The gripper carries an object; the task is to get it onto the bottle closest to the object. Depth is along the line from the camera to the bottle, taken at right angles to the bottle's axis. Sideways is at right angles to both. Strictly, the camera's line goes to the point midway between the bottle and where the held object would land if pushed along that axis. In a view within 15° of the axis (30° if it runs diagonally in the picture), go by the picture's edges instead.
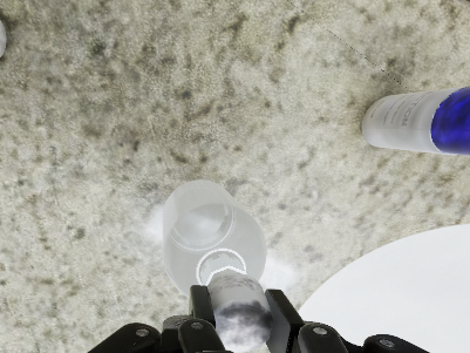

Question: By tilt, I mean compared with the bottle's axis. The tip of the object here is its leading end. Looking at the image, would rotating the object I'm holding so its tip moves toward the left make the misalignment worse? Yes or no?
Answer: No

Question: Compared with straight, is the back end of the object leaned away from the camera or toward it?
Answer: Away from the camera

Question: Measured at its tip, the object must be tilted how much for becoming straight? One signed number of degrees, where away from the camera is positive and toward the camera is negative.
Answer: +9°

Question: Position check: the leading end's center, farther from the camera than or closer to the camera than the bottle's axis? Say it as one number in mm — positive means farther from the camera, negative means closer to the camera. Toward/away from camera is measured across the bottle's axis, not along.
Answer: 0

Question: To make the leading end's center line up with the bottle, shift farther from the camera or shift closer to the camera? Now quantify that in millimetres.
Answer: 0 mm

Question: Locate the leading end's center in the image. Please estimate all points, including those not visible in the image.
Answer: [232, 299]

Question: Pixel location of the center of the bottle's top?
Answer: [227, 287]

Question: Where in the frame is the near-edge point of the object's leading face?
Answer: [222, 275]

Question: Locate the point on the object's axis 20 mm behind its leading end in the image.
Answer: [239, 327]

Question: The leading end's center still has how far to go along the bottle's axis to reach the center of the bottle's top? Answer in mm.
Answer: 14 mm

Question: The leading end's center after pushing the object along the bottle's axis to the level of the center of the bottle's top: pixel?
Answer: [227, 287]
